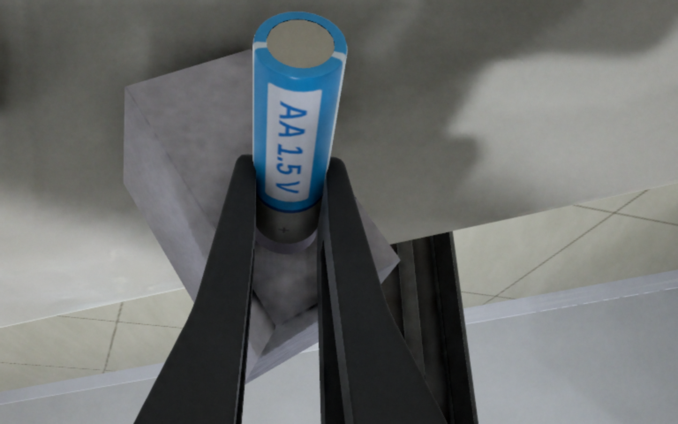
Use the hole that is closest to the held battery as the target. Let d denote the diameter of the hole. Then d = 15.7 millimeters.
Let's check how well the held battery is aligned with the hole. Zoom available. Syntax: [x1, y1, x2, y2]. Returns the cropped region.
[110, 0, 460, 350]
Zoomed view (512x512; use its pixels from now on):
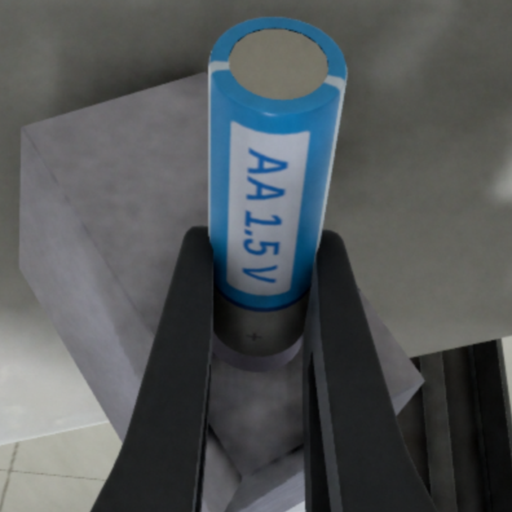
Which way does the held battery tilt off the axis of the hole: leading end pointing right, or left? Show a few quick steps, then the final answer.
Leading end at [257, 320]
50 mm back along its center line: [278, 62]
If it were straight, that would be at [361, 83]
The difference has a component of 83.8 px left
At about 9.91 px/mm, that's 83.8 / 9.91 = 8.5 mm
Its rear end leans asin(8.5 / 50) = 10° that way, so its leading end points right
Answer: right
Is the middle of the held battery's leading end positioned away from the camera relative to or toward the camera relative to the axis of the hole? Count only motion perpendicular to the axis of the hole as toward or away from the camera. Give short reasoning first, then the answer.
Leading end at [257, 320], hole at [252, 324]
Gap along the axis ≈ 4.9 mm
Pushed straight in, it lands at [251, 336]
Its miss has a component of 11.2 px toward the camera
Scale that way ≈ 5.77 px/mm
Offset = 11.2 / 5.77 = 1.9 mm
Answer: toward
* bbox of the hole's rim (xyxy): [200, 280, 303, 371]
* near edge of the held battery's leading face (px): [241, 359]
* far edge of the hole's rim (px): [270, 284]
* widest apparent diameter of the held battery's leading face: 96 px
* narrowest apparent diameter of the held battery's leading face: 81 px
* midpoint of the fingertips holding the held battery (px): [262, 242]
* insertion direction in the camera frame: [-0.28, 0.49, 0.83]
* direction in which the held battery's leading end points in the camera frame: [-0.11, 0.53, 0.84]
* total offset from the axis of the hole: 2.0 mm
